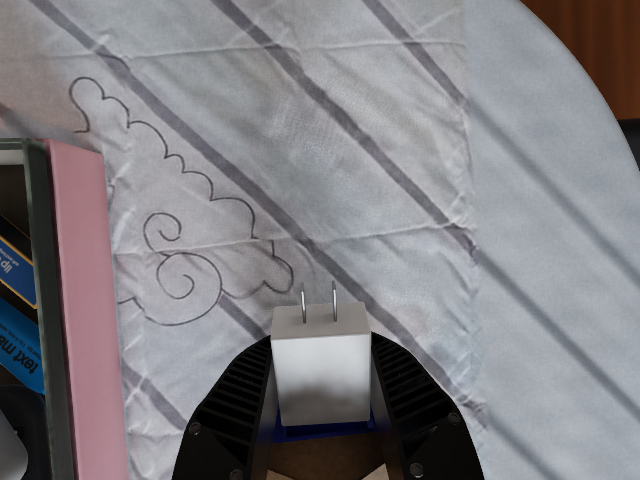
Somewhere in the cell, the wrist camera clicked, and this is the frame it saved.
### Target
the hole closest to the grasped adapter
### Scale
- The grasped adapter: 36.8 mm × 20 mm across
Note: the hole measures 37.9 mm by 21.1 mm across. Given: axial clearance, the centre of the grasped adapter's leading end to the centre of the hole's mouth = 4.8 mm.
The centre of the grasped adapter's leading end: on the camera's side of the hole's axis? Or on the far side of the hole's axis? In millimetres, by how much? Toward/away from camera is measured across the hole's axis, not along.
0.1 mm to the far side
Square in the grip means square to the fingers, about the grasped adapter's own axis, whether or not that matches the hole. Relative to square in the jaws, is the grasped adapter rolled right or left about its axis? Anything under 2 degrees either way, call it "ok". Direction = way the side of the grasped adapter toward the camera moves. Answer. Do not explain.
ok
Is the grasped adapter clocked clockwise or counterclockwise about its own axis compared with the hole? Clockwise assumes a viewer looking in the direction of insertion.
clockwise
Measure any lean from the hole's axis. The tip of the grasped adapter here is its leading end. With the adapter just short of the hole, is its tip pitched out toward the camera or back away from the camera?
Back away from the camera
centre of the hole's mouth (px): x=326, y=414
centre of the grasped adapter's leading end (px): x=324, y=405
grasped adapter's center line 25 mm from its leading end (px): x=322, y=361
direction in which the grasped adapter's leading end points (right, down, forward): [0.05, 0.90, 0.44]
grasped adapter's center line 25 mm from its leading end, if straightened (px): x=321, y=355
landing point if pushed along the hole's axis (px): x=325, y=414
